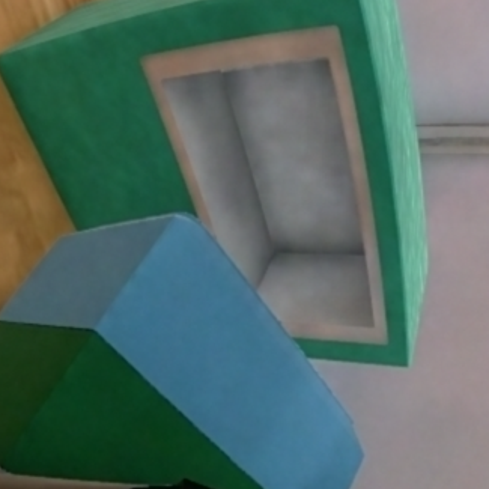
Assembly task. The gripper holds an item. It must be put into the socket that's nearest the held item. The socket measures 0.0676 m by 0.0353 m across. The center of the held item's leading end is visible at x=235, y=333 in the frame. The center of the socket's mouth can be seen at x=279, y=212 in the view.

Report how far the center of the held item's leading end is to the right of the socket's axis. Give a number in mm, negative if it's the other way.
+2.6
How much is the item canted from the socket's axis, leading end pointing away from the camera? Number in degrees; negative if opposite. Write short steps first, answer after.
Leading end at x=235, y=333
20 mm back along its center line: x=180, y=424
If it were straight, that would be at x=191, y=419
The difference has a component of 12.5 px further from the camera
At about 2.78 px/mm, that's 12.5 / 2.78 = 4.5 mm
Its back end leans asin(4.5 / 20) = 13° that way, so its leading end points nearer to the camera
=> -13
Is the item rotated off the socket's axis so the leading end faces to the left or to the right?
right
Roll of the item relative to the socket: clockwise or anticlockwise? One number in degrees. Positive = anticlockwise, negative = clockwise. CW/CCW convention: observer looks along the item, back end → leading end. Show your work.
Across its leading end, its midline runs from x=134, y=215 to x=307, y=418
Matched to the socket, that would run from x=171, y=214 to x=276, y=410
So it's rolled about 16° anticlockwise
=> +16
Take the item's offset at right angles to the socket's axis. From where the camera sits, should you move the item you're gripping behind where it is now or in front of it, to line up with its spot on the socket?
In front
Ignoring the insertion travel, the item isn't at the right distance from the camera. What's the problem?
It's too far from the camera.
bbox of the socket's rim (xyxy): [160, 56, 374, 327]
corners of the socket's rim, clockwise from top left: x=160, y=79, x=328, y=56, x=374, y=327, x=243, y=318
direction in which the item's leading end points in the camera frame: [0.51, -0.75, 0.41]
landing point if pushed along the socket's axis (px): x=285, y=227
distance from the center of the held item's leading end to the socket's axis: 4.1 mm
